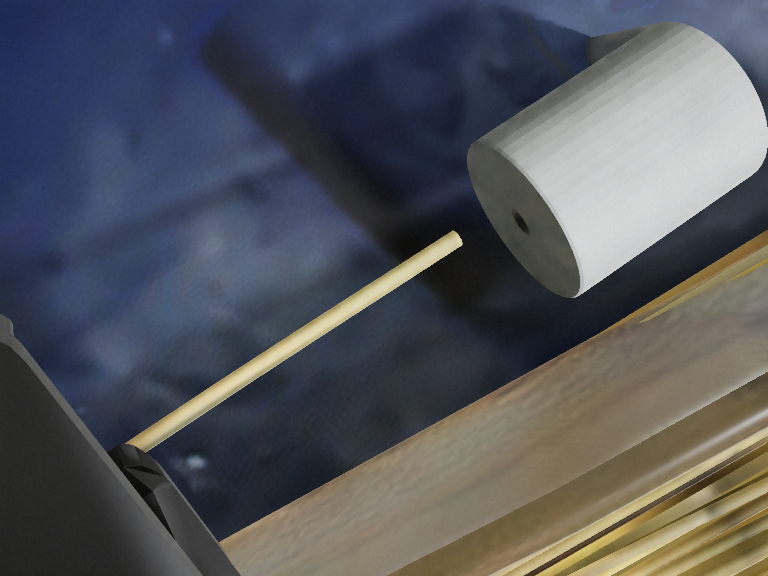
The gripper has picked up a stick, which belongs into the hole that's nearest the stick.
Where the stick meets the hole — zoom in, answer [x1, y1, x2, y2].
[330, 120, 560, 350]
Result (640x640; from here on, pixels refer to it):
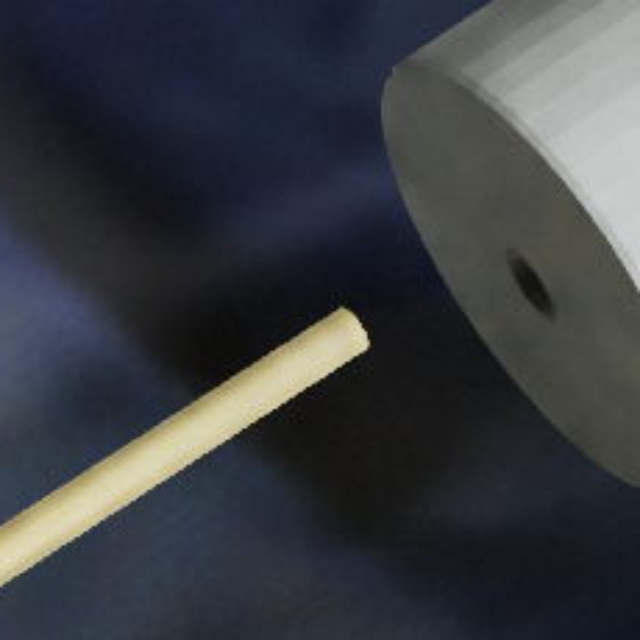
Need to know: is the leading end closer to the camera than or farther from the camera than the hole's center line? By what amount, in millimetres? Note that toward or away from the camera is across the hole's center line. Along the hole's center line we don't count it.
4.1 mm farther
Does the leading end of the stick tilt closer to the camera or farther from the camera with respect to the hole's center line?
Farther
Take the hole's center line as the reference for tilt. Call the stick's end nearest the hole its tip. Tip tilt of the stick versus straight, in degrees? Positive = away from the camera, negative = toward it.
+5°
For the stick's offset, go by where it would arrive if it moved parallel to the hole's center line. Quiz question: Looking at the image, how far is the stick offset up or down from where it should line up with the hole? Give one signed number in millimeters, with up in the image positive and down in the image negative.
+5.0 mm
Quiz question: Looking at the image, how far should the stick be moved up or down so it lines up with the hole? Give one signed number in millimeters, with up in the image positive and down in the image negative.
-5.0 mm
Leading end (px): [354, 327]
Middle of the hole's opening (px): [530, 285]
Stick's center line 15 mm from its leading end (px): [200, 429]
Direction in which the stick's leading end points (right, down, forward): [0.82, -0.54, 0.20]
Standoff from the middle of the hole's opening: 12.6 mm
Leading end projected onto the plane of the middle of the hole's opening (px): [482, 242]
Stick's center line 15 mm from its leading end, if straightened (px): [198, 432]
